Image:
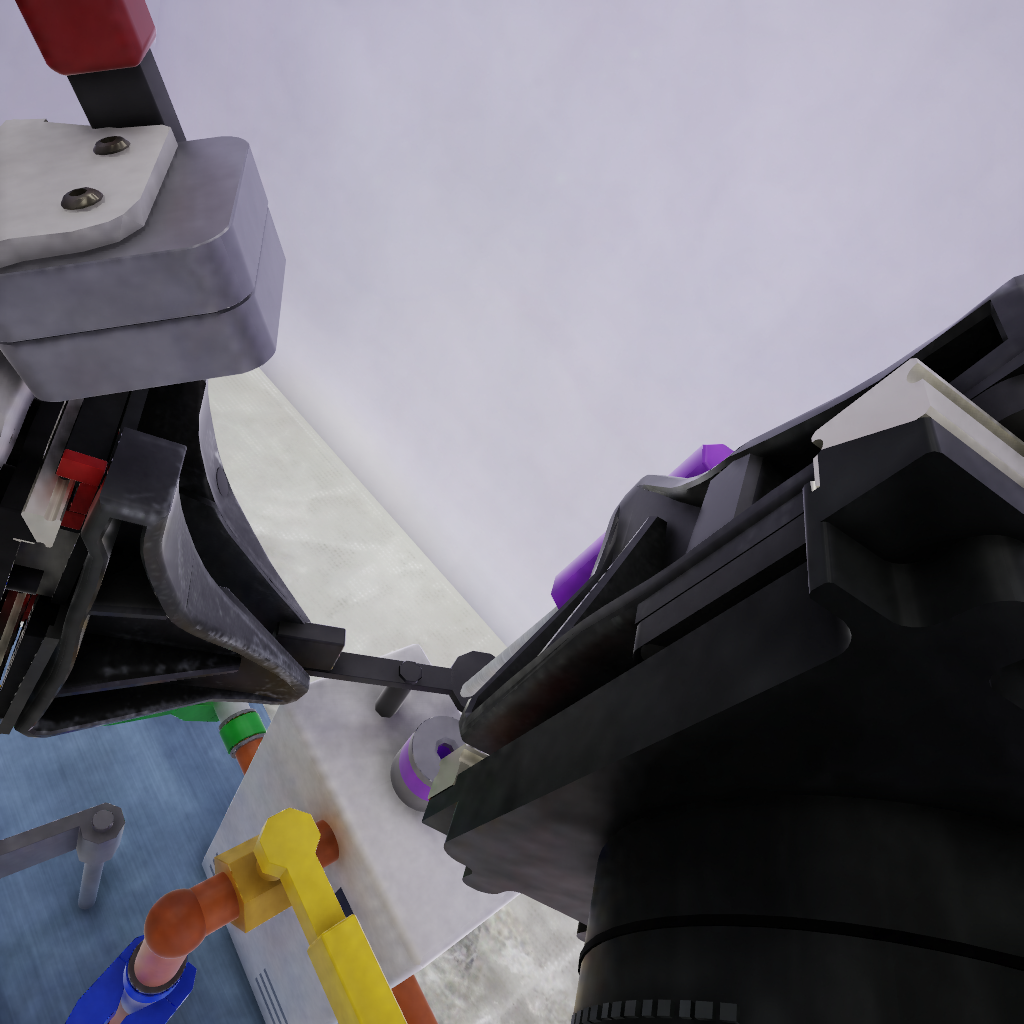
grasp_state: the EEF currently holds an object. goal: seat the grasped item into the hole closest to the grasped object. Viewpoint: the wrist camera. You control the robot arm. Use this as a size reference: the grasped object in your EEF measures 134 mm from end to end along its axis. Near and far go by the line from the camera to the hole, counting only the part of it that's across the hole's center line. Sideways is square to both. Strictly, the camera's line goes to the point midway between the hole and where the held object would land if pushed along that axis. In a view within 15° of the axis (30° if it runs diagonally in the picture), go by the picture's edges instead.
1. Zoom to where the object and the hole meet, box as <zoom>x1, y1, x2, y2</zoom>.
<zoom>380, 630, 560, 810</zoom>
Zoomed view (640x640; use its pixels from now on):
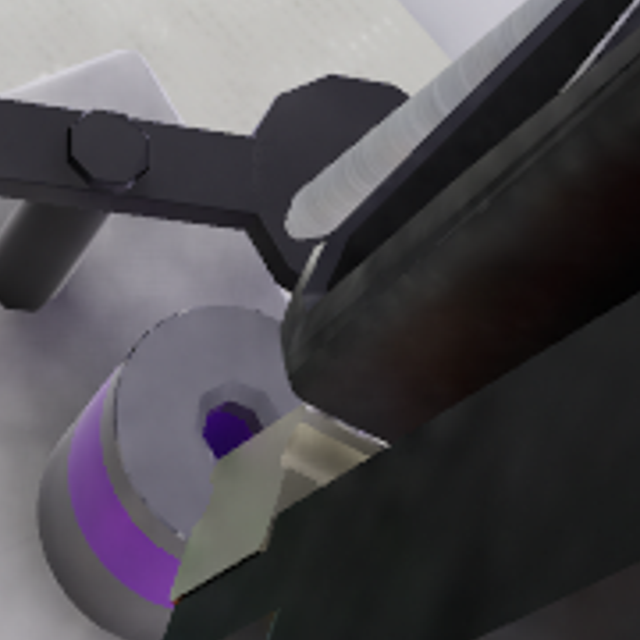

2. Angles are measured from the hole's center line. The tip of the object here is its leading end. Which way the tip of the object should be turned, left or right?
It should be turned to the right.

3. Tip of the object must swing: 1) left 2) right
2

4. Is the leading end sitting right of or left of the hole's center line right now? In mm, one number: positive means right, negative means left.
-8.9

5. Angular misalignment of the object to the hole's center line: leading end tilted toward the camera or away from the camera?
away

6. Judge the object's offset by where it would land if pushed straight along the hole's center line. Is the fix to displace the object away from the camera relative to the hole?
No

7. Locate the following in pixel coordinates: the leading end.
[296, 227]

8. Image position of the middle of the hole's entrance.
[240, 427]

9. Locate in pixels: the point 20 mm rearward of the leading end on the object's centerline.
[394, 146]

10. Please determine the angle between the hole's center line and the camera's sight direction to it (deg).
33

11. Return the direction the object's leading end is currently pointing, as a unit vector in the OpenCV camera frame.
[-0.51, 0.55, 0.66]

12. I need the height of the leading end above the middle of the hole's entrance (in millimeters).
27.3

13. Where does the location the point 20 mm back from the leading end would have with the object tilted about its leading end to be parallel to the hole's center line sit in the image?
[379, 126]

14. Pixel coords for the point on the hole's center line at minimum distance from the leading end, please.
[345, 308]

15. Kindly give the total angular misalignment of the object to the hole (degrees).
7
